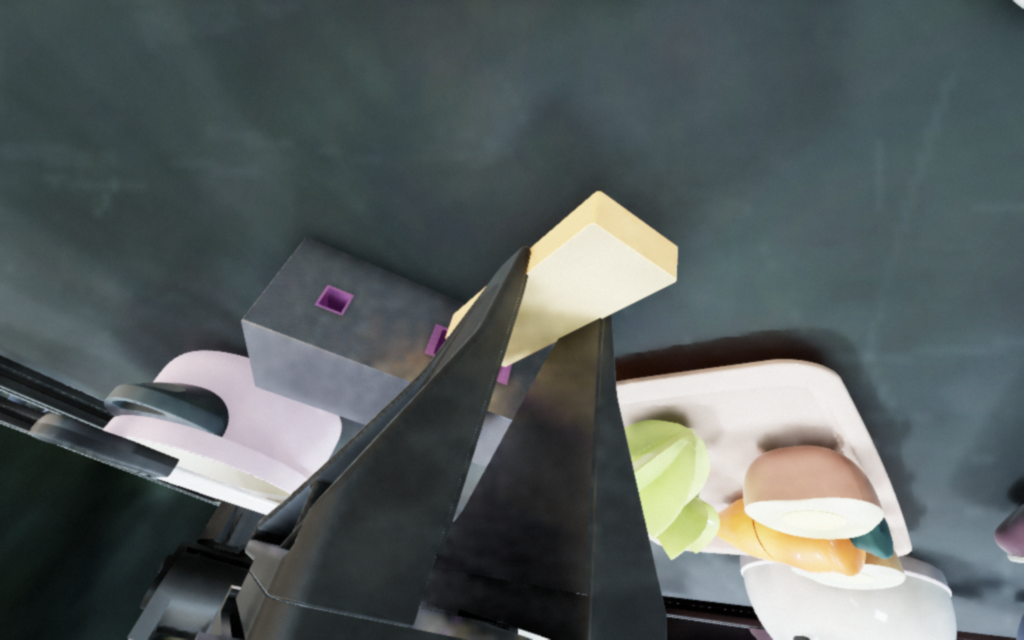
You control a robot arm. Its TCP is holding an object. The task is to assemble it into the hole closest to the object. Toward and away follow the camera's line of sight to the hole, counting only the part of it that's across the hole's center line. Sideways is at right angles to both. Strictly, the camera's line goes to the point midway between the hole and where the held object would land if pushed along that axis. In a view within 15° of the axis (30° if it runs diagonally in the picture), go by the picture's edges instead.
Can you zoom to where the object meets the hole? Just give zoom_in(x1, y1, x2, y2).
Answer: zoom_in(360, 20, 740, 400)
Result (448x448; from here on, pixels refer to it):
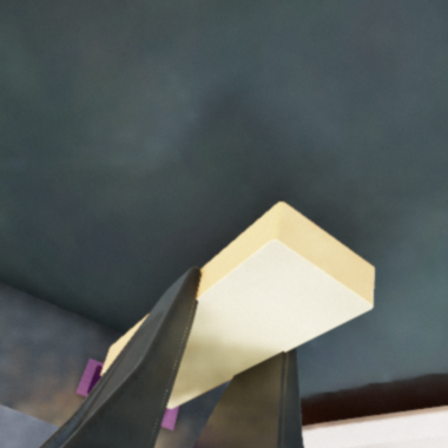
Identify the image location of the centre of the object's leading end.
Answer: (140, 379)
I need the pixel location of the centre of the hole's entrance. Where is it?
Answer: (131, 394)
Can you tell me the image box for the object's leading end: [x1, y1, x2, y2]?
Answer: [99, 347, 178, 409]
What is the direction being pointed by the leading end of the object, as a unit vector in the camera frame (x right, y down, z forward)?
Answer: [-0.51, 0.34, 0.79]
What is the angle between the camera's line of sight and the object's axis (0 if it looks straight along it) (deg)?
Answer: 32.5
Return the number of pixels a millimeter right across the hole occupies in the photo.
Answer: 3.2
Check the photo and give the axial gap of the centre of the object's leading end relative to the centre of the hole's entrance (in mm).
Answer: 9.0
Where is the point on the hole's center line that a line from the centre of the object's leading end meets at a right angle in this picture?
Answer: (140, 380)
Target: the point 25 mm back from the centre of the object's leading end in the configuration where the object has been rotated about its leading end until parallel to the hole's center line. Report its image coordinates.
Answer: (170, 332)
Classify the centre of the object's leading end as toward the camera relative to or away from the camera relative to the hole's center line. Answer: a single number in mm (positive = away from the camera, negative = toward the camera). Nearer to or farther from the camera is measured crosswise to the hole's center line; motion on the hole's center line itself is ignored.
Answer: 0.4
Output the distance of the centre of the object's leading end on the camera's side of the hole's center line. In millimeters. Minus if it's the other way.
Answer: -0.4
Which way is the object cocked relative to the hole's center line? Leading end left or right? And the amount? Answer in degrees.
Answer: 12.5° left
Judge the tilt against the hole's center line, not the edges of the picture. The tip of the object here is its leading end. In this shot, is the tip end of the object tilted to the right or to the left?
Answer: It's tilted to the left.
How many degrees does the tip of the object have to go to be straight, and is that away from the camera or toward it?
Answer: 5.1°, toward the camera
